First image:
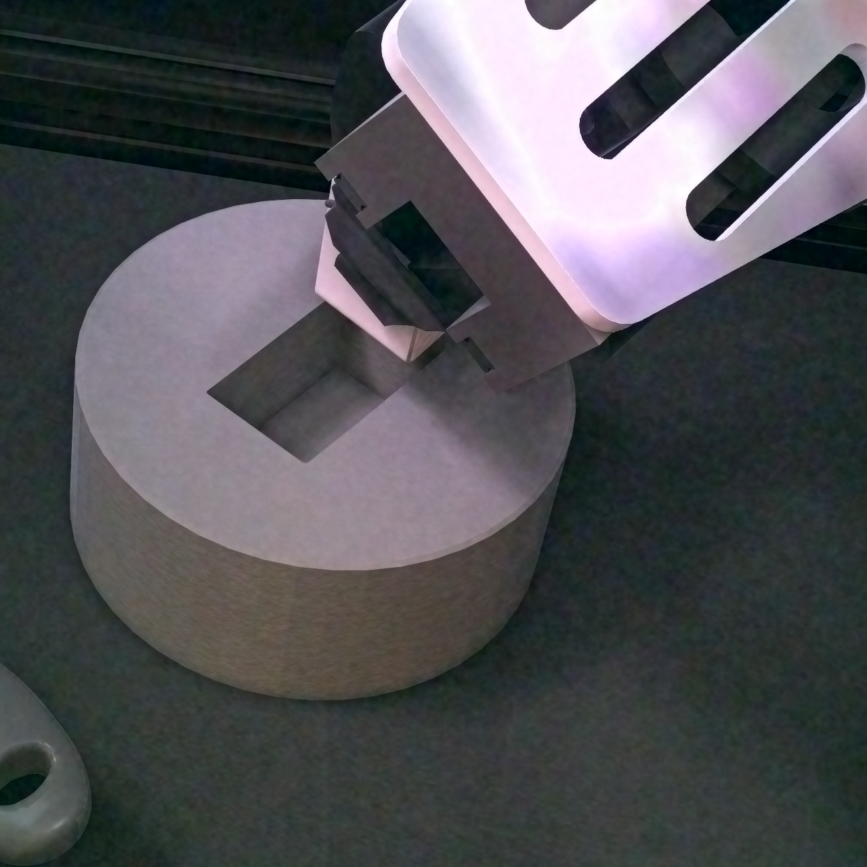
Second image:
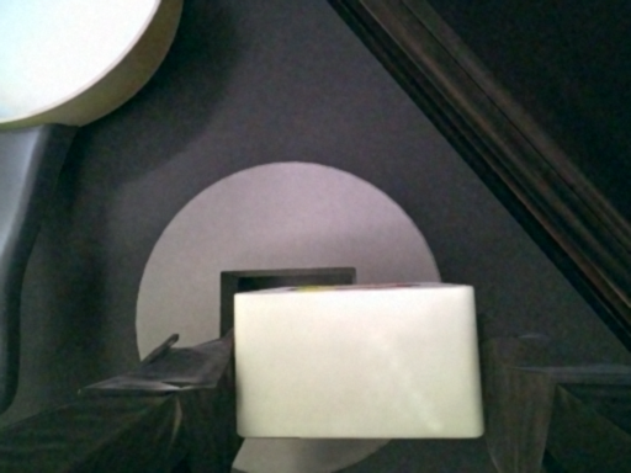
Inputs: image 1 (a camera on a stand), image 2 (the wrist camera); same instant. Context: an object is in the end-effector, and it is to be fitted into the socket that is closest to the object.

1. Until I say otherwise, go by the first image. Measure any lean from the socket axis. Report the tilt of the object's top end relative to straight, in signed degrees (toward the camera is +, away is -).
+7°
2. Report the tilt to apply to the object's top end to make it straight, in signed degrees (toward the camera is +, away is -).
-7°
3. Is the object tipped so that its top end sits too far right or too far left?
right
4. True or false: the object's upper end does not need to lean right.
true
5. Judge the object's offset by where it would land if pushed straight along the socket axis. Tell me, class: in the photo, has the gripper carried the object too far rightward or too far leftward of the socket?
It has carried it too far rightward.
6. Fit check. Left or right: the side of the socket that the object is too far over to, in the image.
Right
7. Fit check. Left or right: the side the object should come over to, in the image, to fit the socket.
Left
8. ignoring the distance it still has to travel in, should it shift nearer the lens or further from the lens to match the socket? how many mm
nearer the lens, 12.6 mm
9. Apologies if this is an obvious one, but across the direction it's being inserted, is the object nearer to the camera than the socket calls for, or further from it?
further
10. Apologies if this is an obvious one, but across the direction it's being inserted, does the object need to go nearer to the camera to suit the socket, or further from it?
nearer
